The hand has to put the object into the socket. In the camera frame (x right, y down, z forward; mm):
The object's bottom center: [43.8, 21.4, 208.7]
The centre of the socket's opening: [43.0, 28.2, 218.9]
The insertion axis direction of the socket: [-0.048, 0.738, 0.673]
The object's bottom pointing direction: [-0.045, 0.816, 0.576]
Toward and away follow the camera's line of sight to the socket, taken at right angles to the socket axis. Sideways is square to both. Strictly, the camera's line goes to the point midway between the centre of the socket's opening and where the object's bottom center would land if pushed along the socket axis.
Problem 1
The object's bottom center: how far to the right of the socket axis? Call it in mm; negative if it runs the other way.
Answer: 1.1
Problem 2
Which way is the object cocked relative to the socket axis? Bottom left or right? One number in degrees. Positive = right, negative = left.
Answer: 3
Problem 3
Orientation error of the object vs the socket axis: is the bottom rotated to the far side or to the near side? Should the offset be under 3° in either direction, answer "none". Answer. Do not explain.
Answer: near side
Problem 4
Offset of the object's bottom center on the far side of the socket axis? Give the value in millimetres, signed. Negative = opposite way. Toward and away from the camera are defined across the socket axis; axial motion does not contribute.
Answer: -2.7
